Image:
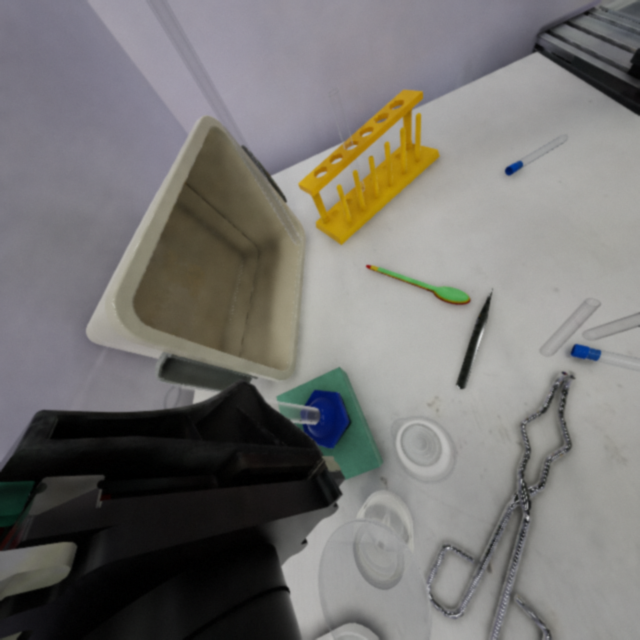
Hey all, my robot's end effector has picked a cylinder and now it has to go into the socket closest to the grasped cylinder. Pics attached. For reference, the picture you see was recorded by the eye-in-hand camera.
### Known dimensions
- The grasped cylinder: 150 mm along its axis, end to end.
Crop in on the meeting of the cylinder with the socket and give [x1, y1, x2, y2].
[130, 280, 440, 590]
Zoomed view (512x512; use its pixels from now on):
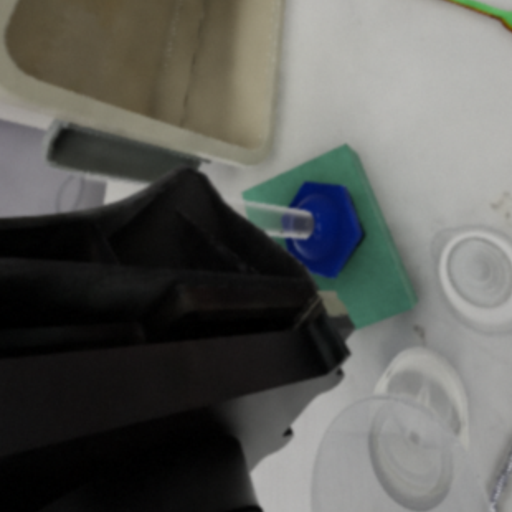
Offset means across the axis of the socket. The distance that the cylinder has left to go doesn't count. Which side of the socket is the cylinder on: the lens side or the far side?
the lens side
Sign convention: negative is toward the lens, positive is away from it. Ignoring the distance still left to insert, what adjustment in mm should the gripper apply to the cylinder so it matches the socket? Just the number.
6.3
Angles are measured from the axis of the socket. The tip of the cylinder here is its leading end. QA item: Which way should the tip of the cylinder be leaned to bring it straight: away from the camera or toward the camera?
The tip should be leaned 15° away from the camera.
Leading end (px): (321, 226)
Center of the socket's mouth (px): (321, 227)
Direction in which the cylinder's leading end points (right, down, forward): [0.58, 0.38, 0.72]
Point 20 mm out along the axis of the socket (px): (310, 226)
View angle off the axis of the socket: 19 degrees
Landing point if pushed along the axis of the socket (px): (330, 227)
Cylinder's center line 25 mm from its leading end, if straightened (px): (306, 224)
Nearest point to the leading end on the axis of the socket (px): (311, 226)
